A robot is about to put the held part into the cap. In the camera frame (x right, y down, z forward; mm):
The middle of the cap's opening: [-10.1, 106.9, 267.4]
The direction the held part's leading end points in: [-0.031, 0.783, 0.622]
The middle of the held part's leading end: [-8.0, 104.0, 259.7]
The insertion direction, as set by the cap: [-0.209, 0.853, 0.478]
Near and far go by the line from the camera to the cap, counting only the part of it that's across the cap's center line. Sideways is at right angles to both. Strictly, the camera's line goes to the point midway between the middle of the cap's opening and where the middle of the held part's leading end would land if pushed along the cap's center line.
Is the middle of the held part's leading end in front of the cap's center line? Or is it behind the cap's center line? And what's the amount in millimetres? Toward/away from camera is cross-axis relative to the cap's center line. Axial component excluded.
in front, 5.1 mm
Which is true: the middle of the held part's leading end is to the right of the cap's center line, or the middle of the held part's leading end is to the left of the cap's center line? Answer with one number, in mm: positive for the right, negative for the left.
1.8
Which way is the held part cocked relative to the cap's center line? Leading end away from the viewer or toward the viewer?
away
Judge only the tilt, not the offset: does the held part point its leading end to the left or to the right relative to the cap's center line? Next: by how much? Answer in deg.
right, 8°
